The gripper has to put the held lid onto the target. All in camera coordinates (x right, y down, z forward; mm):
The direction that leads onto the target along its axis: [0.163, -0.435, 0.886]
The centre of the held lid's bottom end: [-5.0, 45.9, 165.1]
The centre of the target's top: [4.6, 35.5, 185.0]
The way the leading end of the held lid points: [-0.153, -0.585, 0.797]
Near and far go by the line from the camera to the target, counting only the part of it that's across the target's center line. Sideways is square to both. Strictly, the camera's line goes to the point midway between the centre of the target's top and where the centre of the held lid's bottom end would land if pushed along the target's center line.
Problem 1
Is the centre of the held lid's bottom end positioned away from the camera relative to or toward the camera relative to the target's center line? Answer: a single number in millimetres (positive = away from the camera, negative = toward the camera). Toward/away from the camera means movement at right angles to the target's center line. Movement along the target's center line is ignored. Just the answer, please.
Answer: 1.7
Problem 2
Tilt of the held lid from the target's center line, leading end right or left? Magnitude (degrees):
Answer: Left, 20 degrees
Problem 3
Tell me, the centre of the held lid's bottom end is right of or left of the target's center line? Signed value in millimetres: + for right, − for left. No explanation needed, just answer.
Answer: -5.6
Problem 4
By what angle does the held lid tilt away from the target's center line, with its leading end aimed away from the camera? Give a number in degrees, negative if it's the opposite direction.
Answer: -7
